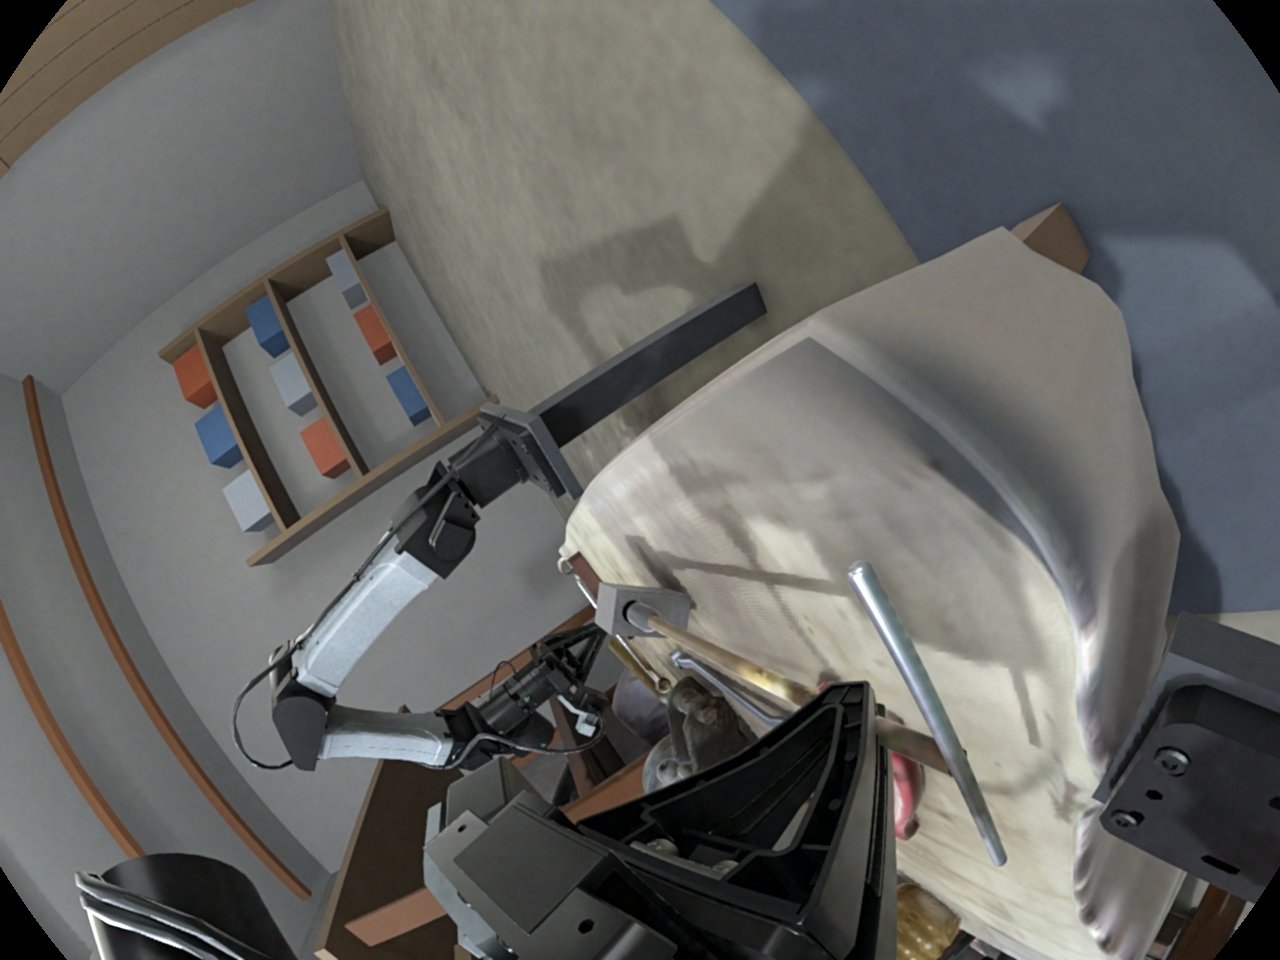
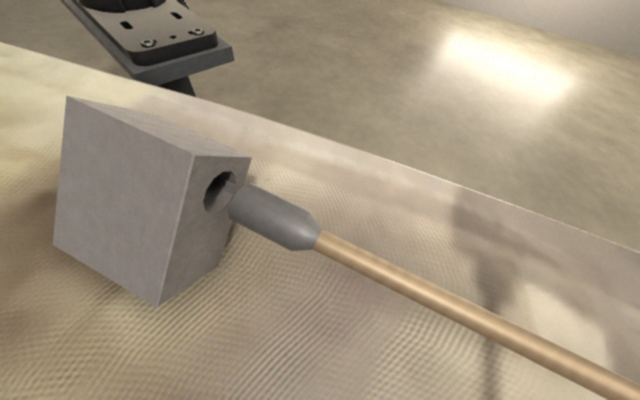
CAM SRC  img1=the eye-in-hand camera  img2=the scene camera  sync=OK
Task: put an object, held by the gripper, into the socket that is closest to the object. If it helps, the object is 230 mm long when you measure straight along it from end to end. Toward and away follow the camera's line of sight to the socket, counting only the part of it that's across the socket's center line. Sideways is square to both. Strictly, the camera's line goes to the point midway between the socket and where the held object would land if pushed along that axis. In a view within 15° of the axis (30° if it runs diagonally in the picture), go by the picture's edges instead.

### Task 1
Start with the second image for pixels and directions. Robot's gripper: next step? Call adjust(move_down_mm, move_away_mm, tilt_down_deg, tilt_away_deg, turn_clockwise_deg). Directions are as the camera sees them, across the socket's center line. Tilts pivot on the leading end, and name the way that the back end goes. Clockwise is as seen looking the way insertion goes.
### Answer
adjust(0.2, -0.1, -1, 0, 0)
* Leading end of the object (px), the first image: (638, 613)
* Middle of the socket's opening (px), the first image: (634, 611)
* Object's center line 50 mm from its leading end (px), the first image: (668, 629)
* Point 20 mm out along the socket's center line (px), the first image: (644, 617)
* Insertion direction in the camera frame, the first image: [-0.30, 0.09, 0.95]
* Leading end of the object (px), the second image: (242, 202)
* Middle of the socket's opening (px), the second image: (221, 192)
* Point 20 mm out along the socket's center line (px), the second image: (272, 217)
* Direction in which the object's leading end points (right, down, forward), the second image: [-0.89, -0.42, 0.16]
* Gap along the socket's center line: 8.4 mm
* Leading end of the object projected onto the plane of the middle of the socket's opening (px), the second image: (221, 192)
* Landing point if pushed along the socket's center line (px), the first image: (633, 611)
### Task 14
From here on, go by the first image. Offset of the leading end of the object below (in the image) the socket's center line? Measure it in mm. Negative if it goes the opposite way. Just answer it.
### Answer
-0.1
